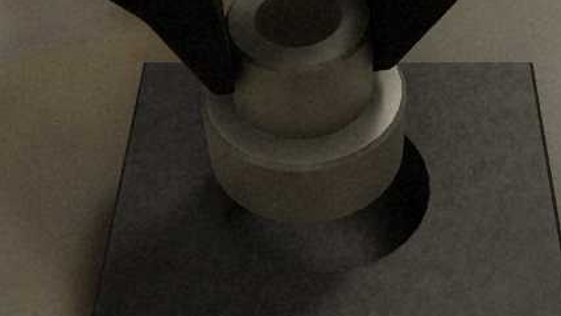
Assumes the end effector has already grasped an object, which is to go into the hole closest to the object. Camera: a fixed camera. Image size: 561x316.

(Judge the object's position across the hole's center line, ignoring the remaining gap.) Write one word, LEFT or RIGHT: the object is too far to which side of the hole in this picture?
LEFT
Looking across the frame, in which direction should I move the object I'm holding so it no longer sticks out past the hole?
To the right.
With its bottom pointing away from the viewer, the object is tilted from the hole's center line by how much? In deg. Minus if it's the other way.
-1
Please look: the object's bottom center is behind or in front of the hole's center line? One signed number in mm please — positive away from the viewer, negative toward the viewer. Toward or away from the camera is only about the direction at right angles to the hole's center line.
-0.8
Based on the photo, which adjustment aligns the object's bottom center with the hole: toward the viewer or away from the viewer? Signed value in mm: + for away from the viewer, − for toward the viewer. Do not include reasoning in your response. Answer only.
+0.8
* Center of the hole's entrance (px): (322, 182)
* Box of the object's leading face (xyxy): [210, 78, 402, 223]
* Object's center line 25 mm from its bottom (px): (298, 22)
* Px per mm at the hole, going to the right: 6.2
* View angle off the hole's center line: 37°
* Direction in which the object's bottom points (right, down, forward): [0.14, 0.63, 0.76]
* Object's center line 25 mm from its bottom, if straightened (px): (302, 25)
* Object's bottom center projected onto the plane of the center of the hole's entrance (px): (306, 186)
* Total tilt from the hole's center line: 2°
